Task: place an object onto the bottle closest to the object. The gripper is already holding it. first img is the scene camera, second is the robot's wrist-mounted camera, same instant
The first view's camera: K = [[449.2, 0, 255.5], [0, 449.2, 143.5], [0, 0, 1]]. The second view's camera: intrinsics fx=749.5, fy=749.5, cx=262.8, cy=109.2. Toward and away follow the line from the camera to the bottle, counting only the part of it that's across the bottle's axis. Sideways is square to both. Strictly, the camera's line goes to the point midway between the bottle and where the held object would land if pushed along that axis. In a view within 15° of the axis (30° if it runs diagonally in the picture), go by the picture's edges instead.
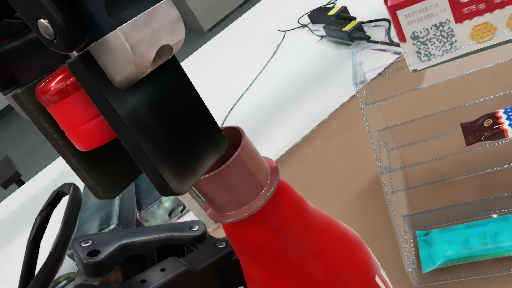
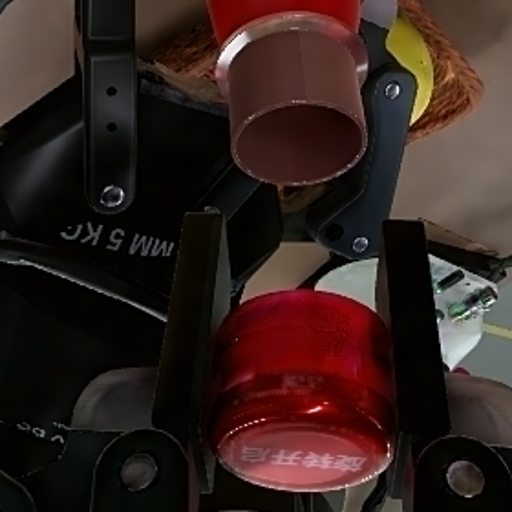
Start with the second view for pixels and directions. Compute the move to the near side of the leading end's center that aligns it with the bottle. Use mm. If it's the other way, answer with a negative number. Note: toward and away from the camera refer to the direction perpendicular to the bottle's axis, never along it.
14.8
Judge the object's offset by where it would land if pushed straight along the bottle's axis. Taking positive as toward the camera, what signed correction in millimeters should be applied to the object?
+14.8 mm
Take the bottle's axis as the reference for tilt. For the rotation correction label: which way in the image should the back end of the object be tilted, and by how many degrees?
Right, 5°
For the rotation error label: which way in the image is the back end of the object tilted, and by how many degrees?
Left, 5°
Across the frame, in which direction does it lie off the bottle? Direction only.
left
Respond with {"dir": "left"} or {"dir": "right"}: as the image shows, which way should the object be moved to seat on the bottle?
{"dir": "right"}
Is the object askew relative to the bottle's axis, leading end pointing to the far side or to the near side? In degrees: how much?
far side, 8°
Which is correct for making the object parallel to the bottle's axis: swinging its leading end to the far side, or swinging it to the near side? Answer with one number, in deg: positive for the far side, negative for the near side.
-8
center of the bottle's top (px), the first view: [212, 150]
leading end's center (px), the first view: [124, 119]
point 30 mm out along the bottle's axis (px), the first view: [154, 76]
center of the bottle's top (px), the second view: [299, 146]
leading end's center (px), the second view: [302, 339]
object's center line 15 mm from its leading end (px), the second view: [303, 430]
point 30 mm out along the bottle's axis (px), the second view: [317, 309]
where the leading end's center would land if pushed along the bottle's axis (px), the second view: [289, 196]
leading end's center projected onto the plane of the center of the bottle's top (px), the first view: [184, 187]
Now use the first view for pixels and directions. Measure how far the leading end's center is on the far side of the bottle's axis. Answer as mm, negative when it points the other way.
-6.4
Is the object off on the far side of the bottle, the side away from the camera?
No
